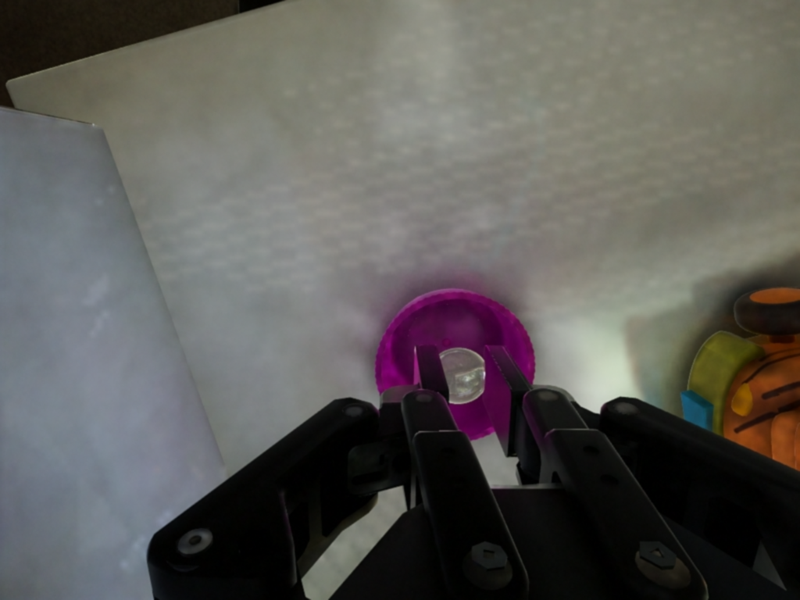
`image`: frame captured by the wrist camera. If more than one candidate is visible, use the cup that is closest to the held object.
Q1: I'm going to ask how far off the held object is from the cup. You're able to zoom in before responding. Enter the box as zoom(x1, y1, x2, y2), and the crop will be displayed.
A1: zoom(300, 210, 590, 500)
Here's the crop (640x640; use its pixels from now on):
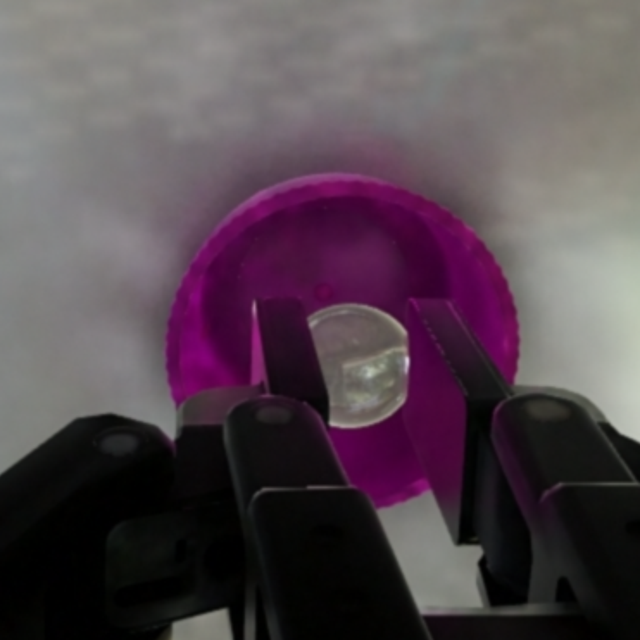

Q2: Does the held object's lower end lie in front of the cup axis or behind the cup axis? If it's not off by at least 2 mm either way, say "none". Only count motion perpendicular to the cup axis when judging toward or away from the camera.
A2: none

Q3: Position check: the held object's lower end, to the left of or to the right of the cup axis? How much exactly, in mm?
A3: Right, 0.4 mm
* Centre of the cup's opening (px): [343, 355]
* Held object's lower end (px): [347, 359]
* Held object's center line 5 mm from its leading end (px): [352, 373]
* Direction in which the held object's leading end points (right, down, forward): [-0.04, -0.28, 0.96]
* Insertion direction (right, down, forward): [-0.01, -0.23, 0.97]
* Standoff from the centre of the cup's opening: 3.0 mm
